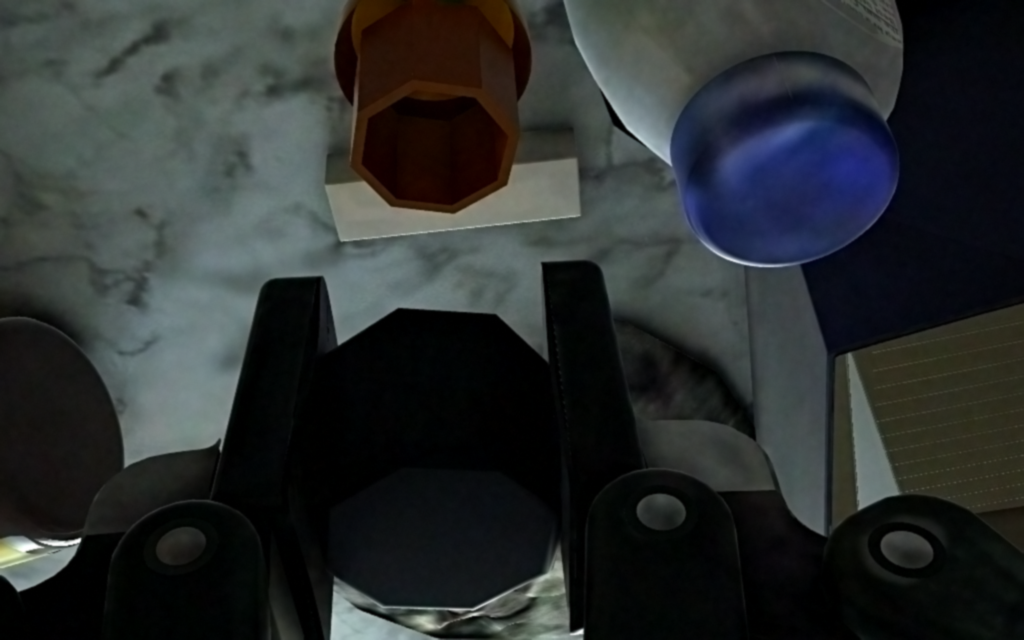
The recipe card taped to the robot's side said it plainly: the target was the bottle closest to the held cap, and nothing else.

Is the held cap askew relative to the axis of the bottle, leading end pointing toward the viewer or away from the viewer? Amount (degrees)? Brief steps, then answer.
Leading end at (435, 387)
20 mm back along its center line: (439, 529)
If it were straight, that would be at (437, 539)
The difference has a component of 8.6 px toward the viewer
At about 5.59 px/mm, that's 8.6 / 5.59 = 1.5 mm
Its tail end leans asin(1.5 / 20) = 4° that way, so its leading end points away from the viewer
Answer: 4° away
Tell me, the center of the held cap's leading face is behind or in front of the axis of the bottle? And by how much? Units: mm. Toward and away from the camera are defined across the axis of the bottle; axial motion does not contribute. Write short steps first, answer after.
Leading end at (435, 387), bottle at (434, 150)
Gap along the axis ≈ 33.5 mm
Pushed straight on, it lands at (432, 190)
Its miss has a component of 39.9 px away from the viewer
Scale that way ≈ 6.04 px/mm
Offset = 39.9 / 6.04 = 6.6 mm
Answer: 6.6 mm behind
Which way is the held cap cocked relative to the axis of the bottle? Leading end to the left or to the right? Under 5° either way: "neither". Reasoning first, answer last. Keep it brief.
Leading end at (435, 387)
20 mm back along its center line: (439, 529)
If it were straight, that would be at (437, 539)
The difference has a component of 1.5 px to the right
At about 10.01 px/mm, that's 1.5 / 10.01 = 0.1 mm
Its tail end leans asin(0.1 / 20) = 0° that way
Answer: neither
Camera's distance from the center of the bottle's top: 15.8 cm
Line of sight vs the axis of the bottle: 39°
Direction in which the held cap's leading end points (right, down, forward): [-0.06, -0.67, 0.74]
